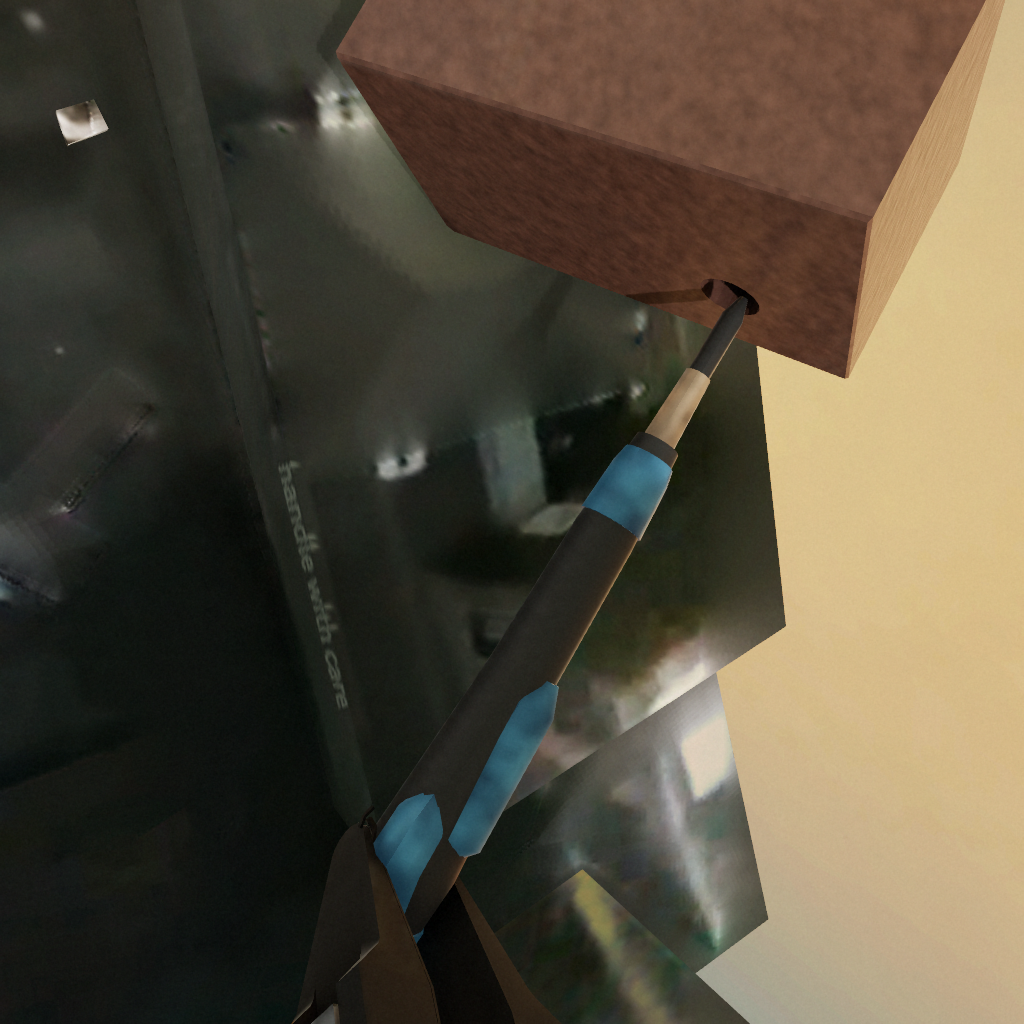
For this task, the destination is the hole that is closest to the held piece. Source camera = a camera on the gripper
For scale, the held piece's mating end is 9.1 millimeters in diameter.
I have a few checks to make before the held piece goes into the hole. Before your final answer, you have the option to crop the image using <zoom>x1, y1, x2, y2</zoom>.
<zoom>580, 180, 820, 420</zoom>
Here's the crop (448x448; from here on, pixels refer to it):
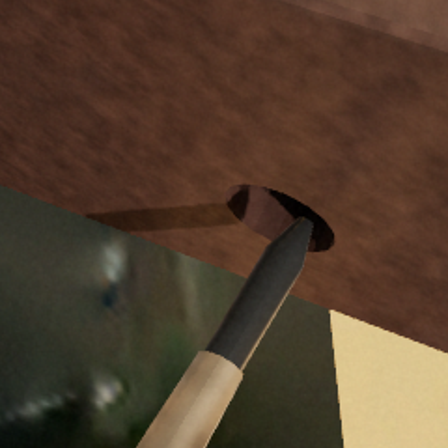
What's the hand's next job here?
Swing the held piece's rear end 3° to the right, pivoting on its leading end. Move the held piece 2 mm to the left and 6 mm away from the viewer. Then slide it straight in.
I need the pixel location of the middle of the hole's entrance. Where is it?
(279, 218)
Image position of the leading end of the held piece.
(305, 221)
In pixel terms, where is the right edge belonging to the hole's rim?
(334, 245)
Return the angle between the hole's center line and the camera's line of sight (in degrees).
68
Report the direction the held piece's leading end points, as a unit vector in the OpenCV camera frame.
[0.52, -0.85, 0.09]
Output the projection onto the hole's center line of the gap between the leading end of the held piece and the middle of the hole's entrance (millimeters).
2
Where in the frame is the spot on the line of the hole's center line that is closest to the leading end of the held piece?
(271, 233)
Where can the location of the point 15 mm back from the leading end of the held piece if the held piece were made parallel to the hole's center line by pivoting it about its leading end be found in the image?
(232, 360)
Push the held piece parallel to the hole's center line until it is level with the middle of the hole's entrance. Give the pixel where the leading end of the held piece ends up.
(313, 206)
